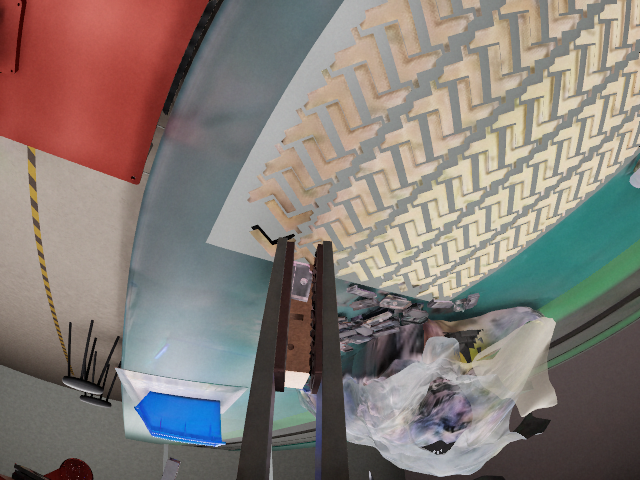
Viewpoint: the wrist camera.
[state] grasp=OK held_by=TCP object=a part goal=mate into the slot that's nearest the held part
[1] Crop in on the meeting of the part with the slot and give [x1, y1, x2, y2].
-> [250, 240, 350, 340]
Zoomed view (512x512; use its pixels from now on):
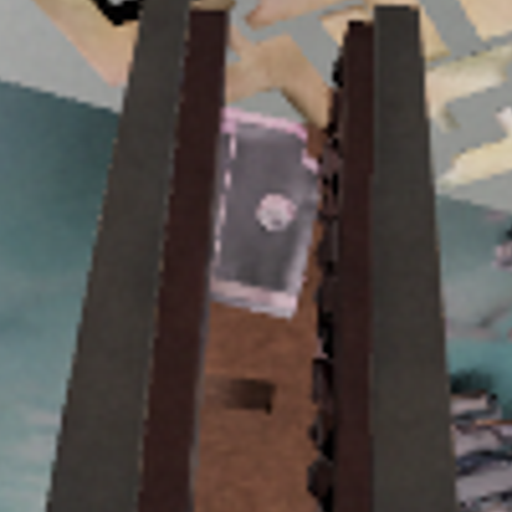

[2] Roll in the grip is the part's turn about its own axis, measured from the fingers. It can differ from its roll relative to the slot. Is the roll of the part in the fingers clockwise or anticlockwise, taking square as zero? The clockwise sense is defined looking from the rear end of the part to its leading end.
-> Clockwise

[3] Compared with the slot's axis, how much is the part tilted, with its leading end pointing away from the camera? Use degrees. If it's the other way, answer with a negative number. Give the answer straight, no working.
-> -11

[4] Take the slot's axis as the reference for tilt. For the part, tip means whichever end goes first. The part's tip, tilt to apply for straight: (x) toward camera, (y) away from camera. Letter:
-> y

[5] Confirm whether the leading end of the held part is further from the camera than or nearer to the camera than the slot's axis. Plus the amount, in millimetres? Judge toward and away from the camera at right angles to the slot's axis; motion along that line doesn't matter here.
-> 2 mm further

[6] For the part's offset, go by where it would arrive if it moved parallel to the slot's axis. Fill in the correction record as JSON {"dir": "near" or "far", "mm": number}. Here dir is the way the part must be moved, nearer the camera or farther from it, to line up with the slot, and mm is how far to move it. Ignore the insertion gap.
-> {"dir": "near", "mm": 2}

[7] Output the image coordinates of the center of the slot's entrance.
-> (223, 391)

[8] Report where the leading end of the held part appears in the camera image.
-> (246, 297)

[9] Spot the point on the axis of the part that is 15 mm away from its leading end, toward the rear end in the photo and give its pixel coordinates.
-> (267, 181)

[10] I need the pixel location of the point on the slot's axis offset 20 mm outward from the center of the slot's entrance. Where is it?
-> (246, 291)

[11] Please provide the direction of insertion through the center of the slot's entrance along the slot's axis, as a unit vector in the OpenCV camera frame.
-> [-0.16, 0.62, 0.77]

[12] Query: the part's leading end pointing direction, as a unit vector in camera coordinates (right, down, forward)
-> [-0.16, 0.76, 0.63]

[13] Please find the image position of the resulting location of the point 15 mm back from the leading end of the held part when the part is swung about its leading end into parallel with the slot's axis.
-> (266, 209)

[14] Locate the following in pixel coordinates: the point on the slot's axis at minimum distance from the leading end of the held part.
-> (240, 317)

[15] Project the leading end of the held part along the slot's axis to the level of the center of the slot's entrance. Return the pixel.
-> (229, 372)

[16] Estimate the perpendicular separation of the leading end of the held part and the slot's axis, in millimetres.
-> 2
